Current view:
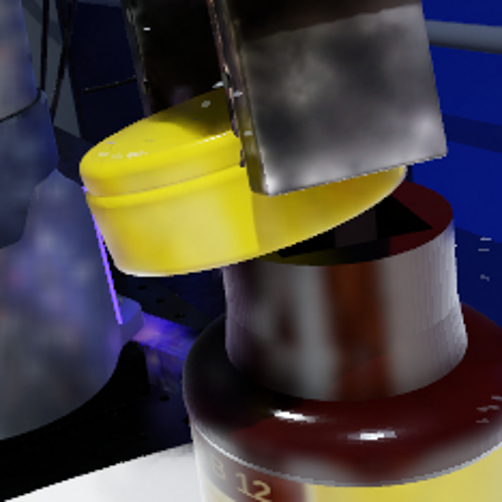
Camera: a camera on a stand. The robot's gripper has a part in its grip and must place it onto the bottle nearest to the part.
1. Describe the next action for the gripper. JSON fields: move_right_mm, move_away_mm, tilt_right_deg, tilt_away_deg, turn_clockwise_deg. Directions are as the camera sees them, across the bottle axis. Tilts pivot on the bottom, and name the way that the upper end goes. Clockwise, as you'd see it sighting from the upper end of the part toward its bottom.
{"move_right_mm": 10.2, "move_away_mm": 13.6, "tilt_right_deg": 13, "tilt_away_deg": -7, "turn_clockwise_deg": 0}
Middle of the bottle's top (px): [330, 216]
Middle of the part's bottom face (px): [253, 211]
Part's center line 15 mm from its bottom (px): [215, 108]
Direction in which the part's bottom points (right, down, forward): [0.37, 0.92, 0.13]
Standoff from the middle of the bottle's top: 7.5 mm
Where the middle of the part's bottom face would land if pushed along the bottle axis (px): [259, 262]
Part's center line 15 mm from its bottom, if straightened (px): [241, 105]
